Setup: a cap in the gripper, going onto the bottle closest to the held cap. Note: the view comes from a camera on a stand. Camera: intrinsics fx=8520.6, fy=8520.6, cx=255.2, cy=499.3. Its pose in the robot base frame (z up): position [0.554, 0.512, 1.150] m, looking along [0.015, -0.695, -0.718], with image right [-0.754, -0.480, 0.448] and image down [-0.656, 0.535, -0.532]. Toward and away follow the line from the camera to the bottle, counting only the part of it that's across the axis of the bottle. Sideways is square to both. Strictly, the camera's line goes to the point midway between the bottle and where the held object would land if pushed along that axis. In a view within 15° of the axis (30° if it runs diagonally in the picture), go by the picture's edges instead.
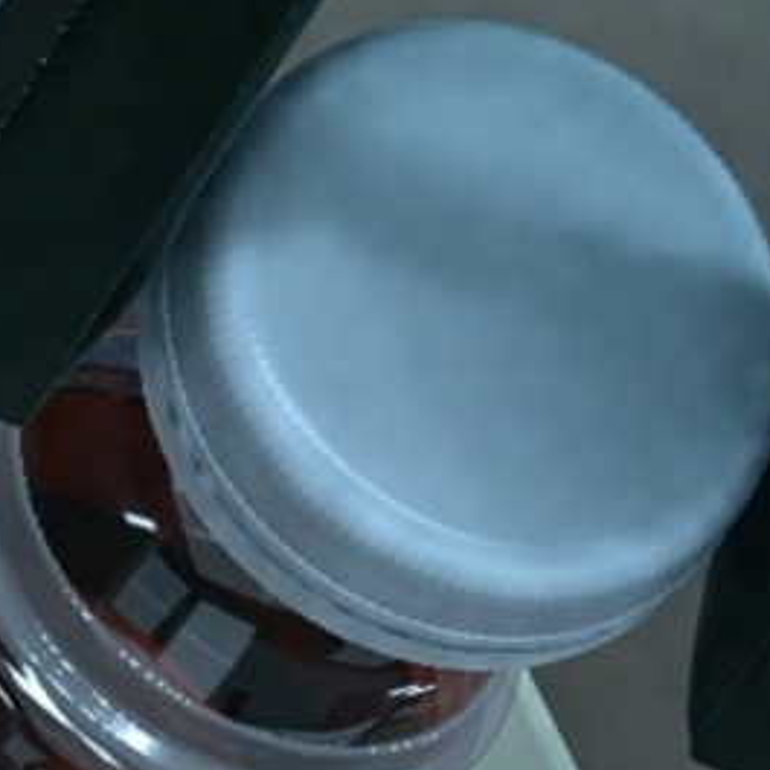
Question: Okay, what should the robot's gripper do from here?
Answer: Tilt the cap's rear end 14 deg away from the camera, pivoting on its bottom. Move the cap 2.6 mm left and 2.2 mm toward the camera. Then slide it straight on.
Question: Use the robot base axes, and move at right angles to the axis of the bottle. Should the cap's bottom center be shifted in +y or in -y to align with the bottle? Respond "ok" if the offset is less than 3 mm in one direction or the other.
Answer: ok
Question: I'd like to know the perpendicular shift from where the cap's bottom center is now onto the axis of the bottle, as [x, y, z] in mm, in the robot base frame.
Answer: [2.5, 2.2, 0.0]
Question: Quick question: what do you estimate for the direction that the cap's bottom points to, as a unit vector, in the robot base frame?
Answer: [0.02, -0.25, -0.97]
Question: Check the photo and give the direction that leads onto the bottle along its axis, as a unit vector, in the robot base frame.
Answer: [0.00, 0.00, -1.00]
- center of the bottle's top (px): (340, 423)
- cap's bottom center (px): (439, 370)
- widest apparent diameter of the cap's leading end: 643 px
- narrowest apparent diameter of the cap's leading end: 548 px
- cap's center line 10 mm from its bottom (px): (497, 308)
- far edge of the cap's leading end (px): (615, 165)
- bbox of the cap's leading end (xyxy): [136, 76, 736, 671]
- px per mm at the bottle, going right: 15.9
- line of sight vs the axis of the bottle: 45 deg
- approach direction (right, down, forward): [-0.45, 0.53, 0.72]
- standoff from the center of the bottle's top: 7.1 mm
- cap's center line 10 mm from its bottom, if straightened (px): (515, 282)
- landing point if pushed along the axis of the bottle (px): (387, 431)
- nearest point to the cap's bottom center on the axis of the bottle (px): (392, 362)
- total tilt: 14 deg
